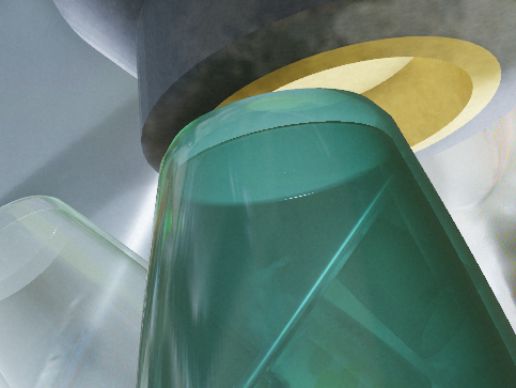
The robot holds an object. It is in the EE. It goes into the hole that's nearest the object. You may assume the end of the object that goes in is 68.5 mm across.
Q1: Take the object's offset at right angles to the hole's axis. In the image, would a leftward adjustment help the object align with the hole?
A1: No

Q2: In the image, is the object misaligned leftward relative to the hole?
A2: Yes

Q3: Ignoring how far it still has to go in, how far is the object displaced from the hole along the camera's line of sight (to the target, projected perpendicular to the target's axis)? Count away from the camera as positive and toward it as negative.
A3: -8 mm
